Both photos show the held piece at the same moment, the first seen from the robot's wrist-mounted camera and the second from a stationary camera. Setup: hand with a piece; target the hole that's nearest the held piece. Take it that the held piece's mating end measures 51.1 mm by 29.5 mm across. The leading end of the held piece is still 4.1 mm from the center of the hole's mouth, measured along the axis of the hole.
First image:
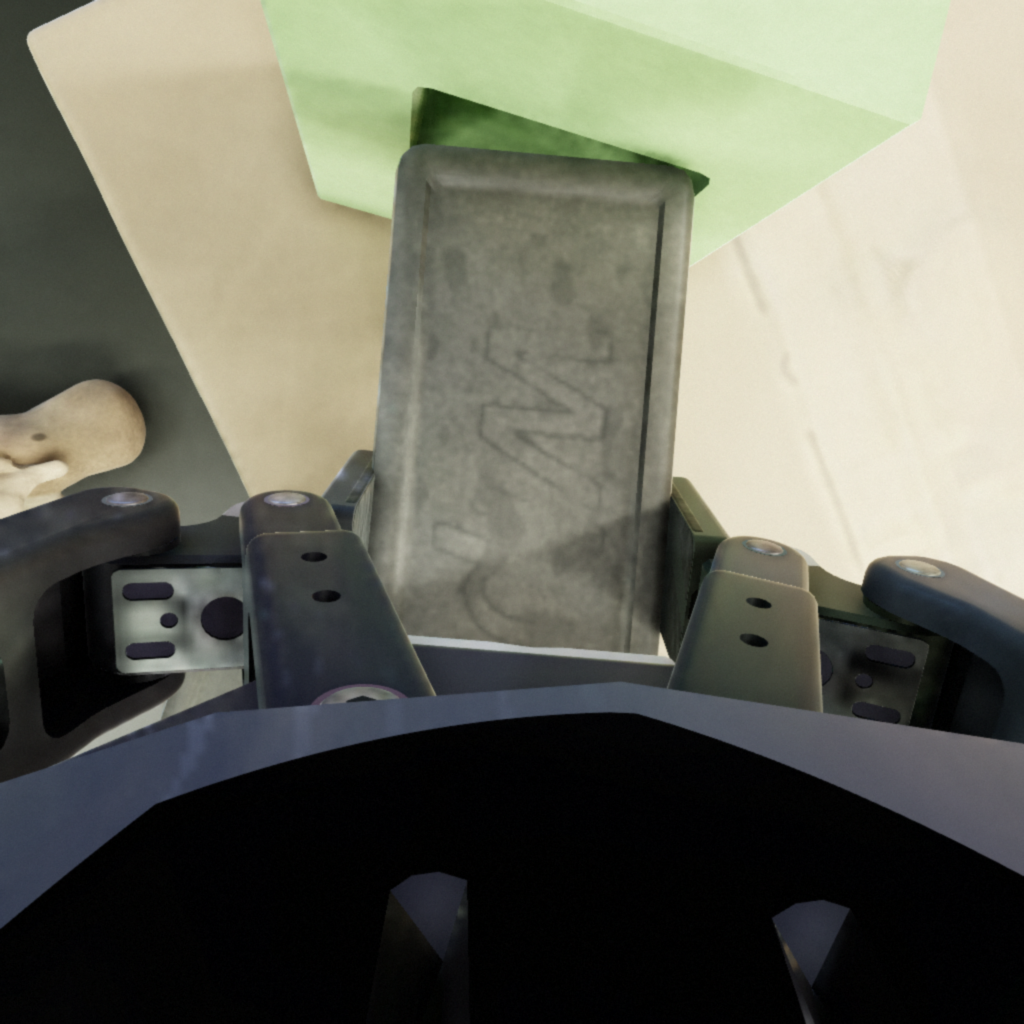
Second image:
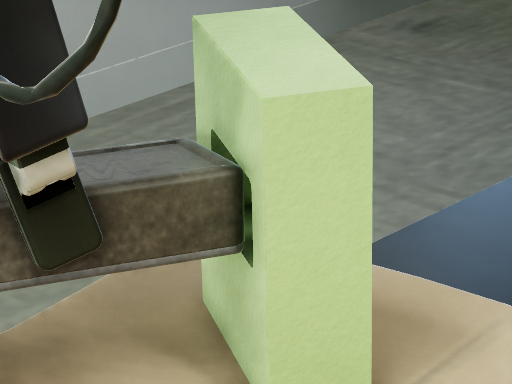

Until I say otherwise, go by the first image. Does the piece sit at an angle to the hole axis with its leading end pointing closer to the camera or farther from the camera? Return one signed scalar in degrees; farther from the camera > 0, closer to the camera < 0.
+2
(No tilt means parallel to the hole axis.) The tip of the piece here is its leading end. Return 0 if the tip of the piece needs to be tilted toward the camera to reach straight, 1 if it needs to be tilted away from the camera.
0
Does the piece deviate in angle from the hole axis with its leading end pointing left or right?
left
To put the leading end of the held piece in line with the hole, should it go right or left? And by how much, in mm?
0.5 mm right
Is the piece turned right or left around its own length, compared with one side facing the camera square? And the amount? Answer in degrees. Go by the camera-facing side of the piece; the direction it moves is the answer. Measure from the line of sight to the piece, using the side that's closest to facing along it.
2° right
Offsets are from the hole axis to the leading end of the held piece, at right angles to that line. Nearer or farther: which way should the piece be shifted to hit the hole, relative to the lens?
Farther
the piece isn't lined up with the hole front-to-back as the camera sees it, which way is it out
forward, toward the camera
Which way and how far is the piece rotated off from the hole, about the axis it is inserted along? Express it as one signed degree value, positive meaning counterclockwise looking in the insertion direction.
+7°
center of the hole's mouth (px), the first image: (551, 166)
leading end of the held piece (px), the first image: (543, 183)
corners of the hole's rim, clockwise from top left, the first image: (412, 82), (716, 178), (656, 230), (409, 156)
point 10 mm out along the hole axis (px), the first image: (538, 219)
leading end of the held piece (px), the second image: (218, 192)
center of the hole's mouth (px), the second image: (231, 196)
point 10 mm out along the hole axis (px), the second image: (202, 200)
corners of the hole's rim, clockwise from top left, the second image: (210, 126), (251, 181), (253, 271), (213, 209)
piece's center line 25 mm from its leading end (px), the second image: (149, 202)
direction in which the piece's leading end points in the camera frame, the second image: [0.91, -0.13, 0.39]
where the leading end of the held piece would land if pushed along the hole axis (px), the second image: (230, 190)
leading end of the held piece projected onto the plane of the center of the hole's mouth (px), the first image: (549, 161)
